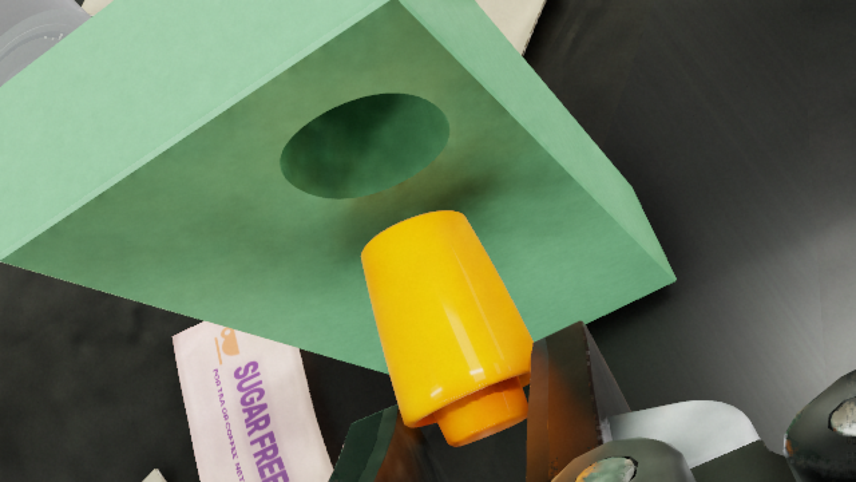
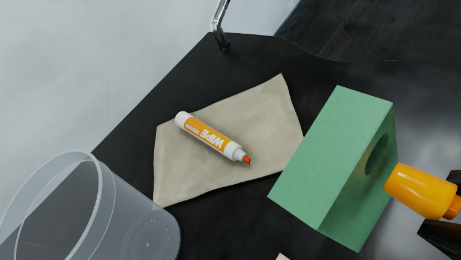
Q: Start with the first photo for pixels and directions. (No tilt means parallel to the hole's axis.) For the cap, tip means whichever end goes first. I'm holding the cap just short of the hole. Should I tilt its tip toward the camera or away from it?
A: Away from the camera.
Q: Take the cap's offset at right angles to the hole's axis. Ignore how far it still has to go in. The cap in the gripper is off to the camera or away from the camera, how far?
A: Away from the camera, 13 mm.
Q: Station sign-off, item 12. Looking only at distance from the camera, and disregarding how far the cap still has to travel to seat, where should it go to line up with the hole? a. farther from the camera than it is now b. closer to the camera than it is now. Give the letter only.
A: b
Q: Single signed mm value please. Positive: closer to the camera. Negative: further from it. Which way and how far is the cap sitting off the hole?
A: -13
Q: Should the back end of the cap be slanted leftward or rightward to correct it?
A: It should be slanted leftward.
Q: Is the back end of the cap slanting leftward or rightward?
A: It slants rightward.
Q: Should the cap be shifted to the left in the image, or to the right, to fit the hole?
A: It should be shifted to the left.
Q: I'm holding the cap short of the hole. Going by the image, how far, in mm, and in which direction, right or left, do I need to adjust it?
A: 2 mm, left
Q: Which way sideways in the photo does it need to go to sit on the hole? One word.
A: left
